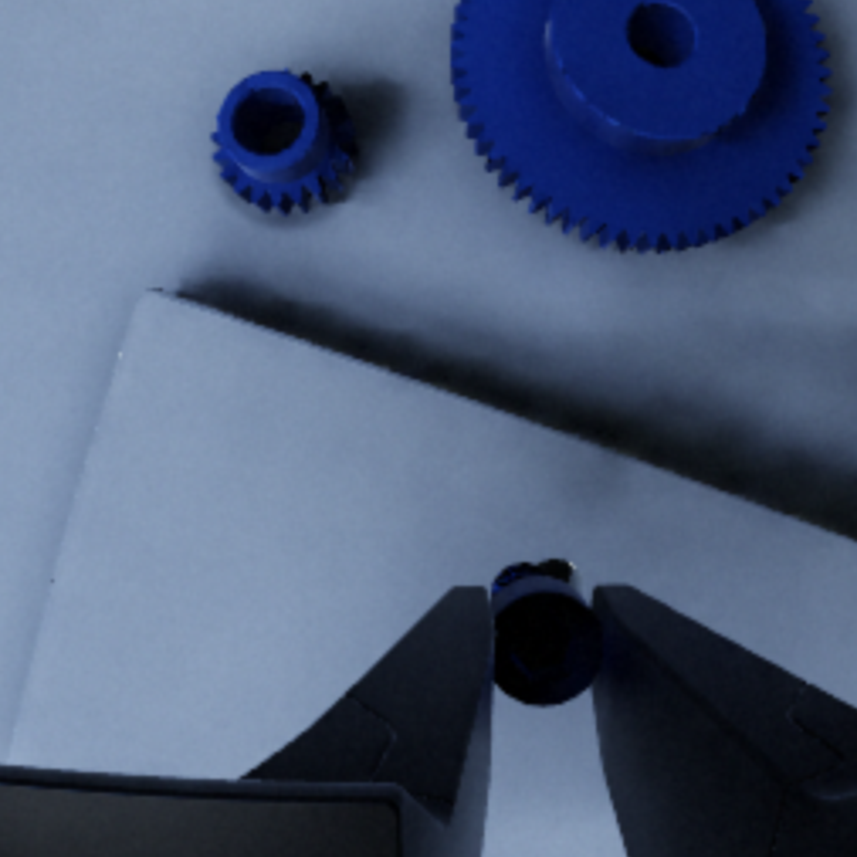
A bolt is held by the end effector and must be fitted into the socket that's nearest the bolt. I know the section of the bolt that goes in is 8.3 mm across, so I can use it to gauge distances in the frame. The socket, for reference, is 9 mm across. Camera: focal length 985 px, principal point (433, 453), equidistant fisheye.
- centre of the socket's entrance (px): (554, 588)
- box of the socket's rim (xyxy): [524, 559, 583, 617]
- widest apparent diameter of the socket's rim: 59 px
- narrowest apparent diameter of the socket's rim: 57 px
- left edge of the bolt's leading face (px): (490, 592)
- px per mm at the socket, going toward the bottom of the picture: 6.4
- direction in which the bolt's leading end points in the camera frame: [0.00, -0.08, 1.00]
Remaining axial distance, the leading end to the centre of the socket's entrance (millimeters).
Hard to tell when looking along the axis: roughly 4 to 20 mm. A side view would help.
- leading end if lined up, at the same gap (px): (568, 616)
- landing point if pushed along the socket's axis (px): (512, 566)
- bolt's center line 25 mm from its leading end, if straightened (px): (539, 641)
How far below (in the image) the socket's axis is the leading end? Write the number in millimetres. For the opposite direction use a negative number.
-3
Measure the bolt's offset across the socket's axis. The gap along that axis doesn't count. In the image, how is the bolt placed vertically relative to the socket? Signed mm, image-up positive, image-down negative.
+3 mm
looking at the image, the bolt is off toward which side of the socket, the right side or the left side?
the left side
